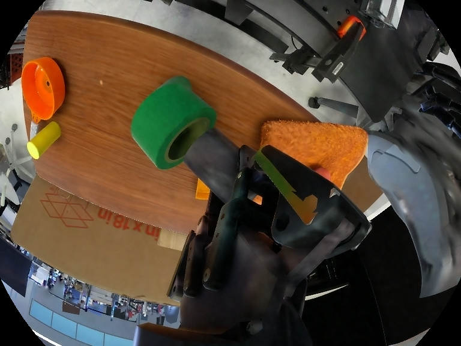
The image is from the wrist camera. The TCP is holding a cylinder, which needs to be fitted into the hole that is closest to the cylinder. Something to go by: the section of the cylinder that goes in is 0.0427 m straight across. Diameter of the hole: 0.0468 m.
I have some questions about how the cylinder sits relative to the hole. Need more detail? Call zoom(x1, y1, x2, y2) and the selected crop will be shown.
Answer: zoom(100, 70, 260, 230)
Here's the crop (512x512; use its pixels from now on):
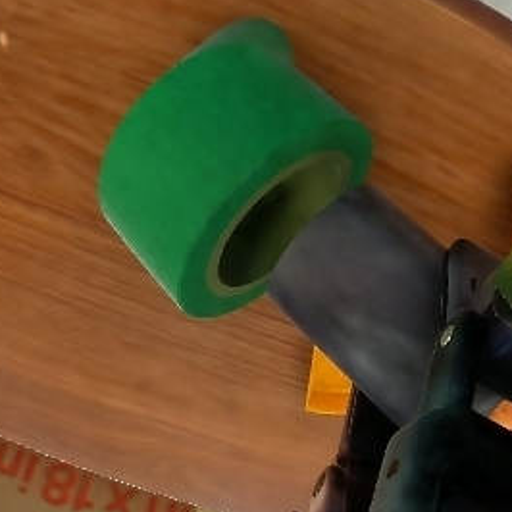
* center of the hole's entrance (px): (282, 226)
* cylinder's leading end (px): (324, 244)
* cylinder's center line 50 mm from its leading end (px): (459, 370)
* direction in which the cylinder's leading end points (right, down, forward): [-0.73, -0.68, 0.08]
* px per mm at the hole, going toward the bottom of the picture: 3.5
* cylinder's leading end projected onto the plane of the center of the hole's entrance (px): (291, 212)
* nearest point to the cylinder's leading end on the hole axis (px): (314, 259)
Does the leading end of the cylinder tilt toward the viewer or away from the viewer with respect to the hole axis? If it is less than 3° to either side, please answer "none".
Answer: none
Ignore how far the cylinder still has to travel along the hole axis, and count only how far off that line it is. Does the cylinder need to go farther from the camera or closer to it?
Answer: Farther from the camera, by 2.8 mm.
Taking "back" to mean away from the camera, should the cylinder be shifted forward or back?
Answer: back
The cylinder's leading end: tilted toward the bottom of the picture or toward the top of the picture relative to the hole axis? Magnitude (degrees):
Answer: down, 1°
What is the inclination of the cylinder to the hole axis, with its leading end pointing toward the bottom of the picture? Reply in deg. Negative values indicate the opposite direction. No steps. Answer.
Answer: 1
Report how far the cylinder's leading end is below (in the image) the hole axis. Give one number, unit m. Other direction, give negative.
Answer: -0.0047
